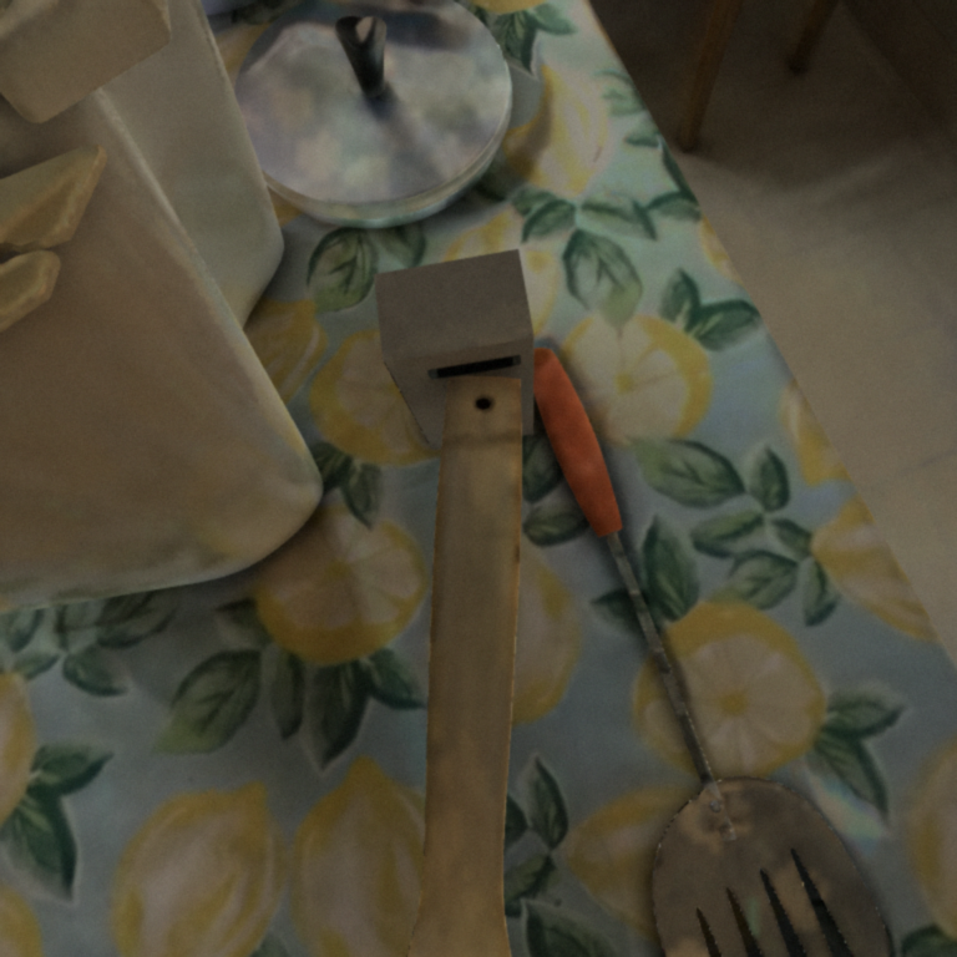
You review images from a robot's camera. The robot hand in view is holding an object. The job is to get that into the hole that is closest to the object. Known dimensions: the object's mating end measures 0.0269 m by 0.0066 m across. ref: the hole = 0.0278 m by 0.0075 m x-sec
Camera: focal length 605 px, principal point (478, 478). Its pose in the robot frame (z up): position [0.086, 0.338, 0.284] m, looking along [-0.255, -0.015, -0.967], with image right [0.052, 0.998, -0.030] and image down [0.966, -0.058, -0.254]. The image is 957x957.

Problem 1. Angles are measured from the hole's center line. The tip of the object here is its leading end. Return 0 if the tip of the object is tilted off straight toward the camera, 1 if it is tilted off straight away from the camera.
1
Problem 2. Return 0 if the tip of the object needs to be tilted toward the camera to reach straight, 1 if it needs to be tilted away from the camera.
0
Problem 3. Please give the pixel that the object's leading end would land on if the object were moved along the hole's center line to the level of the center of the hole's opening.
(482, 373)
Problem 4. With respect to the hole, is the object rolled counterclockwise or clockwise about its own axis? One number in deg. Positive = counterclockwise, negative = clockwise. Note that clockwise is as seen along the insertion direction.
-5
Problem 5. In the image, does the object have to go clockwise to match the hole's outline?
No.
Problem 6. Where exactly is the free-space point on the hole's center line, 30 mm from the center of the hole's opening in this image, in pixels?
(486, 447)
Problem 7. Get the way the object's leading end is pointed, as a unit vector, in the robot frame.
[-0.96, 0.07, -0.27]
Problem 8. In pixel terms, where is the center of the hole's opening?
(474, 367)
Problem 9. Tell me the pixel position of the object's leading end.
(483, 380)
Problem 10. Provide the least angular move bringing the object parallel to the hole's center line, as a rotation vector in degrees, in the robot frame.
[-1, 16, 9]
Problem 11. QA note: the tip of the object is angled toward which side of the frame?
Right
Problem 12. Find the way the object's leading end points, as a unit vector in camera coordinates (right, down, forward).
[0.03, -0.86, 0.51]
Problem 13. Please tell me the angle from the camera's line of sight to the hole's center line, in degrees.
65
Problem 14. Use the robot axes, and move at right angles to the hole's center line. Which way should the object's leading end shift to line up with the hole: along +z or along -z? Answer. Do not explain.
+z
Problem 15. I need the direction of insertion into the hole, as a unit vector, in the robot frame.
[-1.00, -0.09, 0.00]
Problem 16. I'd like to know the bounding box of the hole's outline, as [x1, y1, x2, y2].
[435, 357, 513, 377]
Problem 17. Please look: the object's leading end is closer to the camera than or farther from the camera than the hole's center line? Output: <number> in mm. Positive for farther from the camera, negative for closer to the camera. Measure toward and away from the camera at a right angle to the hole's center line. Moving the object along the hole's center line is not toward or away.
+6
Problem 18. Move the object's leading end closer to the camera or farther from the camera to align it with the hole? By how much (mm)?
6 mm closer
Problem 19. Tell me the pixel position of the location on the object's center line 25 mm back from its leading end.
(481, 437)
